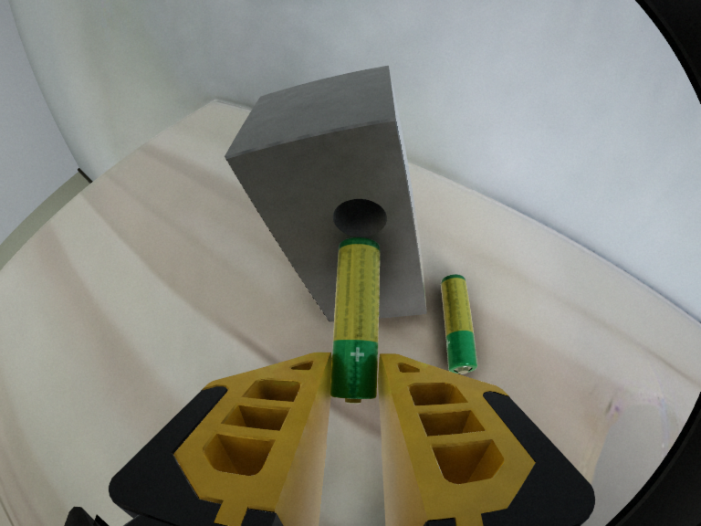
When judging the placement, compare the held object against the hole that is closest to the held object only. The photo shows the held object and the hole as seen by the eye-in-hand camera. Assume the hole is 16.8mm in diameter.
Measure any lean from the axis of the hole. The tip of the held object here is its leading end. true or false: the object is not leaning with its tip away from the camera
true
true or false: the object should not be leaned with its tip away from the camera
false
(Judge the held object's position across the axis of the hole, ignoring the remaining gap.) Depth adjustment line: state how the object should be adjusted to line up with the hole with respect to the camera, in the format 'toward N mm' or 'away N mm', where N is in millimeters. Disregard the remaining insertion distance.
toward 9 mm
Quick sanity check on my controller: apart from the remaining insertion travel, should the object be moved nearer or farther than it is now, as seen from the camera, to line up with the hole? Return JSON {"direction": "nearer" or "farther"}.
{"direction": "nearer"}
